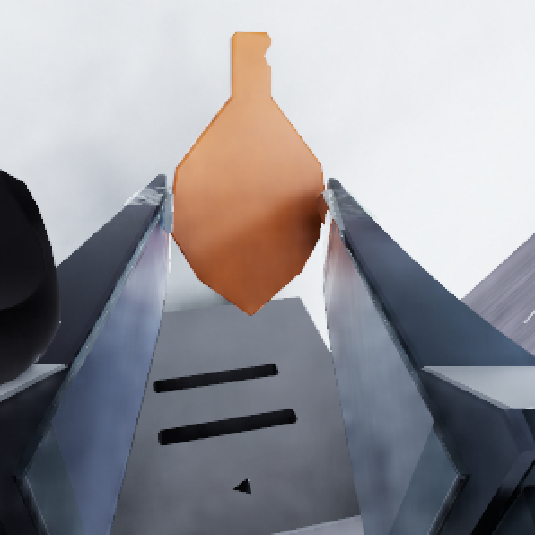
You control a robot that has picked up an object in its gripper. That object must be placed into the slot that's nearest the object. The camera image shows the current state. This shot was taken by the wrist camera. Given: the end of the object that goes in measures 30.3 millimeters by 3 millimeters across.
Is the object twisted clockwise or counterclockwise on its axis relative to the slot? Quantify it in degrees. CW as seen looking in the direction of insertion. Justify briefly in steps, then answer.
Across its leading end, its midline runs from (239, 314) to (260, 312)
Matched to the slot, that would run from (239, 314) to (260, 312)
So it's rolled about 0°
So: 0°
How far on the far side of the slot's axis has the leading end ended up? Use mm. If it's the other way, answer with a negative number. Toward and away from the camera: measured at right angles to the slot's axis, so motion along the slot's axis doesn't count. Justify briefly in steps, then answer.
Leading end at (250, 313), slot at (229, 426)
Gap along the axis ≈ 29.6 mm
Pushed straight in, it lands at (249, 420)
Its miss has a component of 4.9 px farther from the camera
Scale that way ≈ 3.18 px/mm
Offset = 4.9 / 3.18 = 1.5 mm
So: +1.5
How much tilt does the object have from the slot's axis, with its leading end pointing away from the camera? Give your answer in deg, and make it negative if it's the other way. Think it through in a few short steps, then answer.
If it were straight, the object would be seen about 56° from end-on
It's seen about 69° from end-on
Its back end leans 69 - 56 = 13° farther from the camera, so its leading end points closer to the camera
So: -13
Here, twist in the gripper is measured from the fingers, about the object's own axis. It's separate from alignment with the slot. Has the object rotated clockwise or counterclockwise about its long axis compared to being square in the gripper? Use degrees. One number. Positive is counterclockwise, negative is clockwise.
+12
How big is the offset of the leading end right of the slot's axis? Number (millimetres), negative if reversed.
+4.6
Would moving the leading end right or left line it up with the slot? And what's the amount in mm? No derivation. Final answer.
4.6 mm left
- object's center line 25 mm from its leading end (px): (250, 197)
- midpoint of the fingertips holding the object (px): (249, 195)
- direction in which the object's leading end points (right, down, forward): [-0.01, 0.98, 0.19]
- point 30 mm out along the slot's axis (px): (228, 316)
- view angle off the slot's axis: 46°
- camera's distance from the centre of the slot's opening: 14.4 cm
